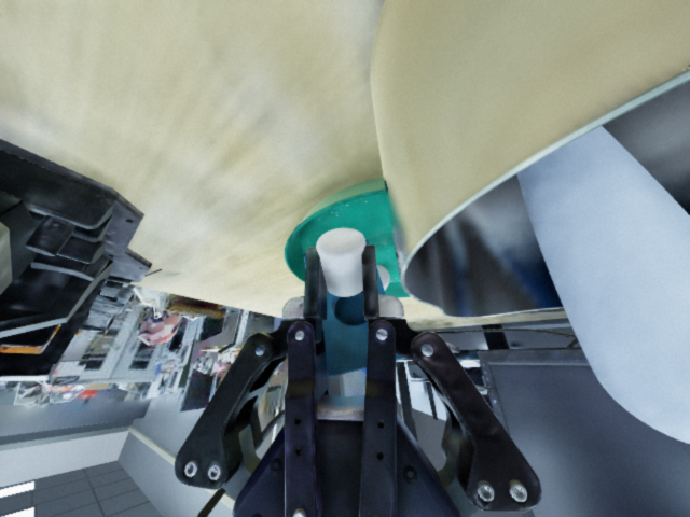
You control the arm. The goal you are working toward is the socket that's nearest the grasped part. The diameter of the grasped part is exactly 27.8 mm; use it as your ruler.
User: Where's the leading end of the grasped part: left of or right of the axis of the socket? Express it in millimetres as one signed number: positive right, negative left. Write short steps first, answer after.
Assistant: Leading end at (346, 281), socket at (353, 303)
Gap along the axis ≈ 24.2 mm
Pushed straight in, it lands at (348, 293)
Its miss has a component of 4.0 px left
Scale that way ≈ 1.36 px/mm
Offset = 4.0 / 1.36 = 2.9 mm
Final answer: -2.9

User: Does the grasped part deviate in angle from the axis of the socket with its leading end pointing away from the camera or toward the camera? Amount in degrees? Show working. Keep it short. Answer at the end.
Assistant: If it were straight, the grasped part would be seen about 22° from end-on
It's seen about 44° from end-on
Its back end leans 44 - 22 = 22° away from the camera, so its leading end points toward the camera
Final answer: toward, 22°

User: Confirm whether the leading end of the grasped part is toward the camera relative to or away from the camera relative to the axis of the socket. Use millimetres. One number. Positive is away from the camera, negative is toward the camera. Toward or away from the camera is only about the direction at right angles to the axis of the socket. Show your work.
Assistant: Leading end at (346, 281), socket at (353, 303)
Gap along the axis ≈ 24.2 mm
Pushed straight in, it lands at (348, 293)
Its miss has a component of 10.2 px away from the camera
Scale that way ≈ 1.33 px/mm
Offset = 10.2 / 1.33 = 7.7 mm
Final answer: 7.7
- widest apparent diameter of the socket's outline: 43 px
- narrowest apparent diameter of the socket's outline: 43 px
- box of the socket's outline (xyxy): [331, 282, 375, 325]
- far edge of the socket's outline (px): (350, 282)
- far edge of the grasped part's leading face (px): (344, 267)
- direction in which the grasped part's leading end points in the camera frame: [0.10, 0.76, 0.64]
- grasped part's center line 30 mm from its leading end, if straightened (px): (343, 259)
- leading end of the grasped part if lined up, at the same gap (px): (352, 292)
